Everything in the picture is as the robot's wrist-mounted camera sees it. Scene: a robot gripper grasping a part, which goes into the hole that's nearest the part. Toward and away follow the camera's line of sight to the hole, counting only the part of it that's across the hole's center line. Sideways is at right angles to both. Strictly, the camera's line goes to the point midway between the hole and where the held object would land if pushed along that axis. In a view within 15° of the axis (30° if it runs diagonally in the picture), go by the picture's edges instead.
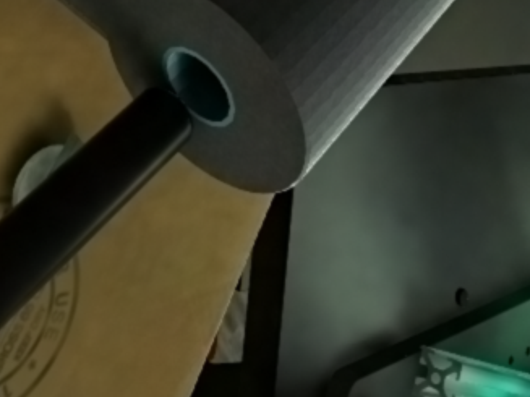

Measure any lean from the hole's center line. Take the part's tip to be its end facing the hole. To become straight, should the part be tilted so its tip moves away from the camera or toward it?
It should be tilted so its tip moves toward the camera.
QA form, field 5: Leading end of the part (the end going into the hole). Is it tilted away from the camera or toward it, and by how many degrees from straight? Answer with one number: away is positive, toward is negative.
3°
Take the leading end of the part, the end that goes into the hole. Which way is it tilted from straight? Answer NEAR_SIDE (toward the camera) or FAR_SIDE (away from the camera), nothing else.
FAR_SIDE
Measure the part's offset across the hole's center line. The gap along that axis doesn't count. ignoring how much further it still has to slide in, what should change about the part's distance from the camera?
make it closer
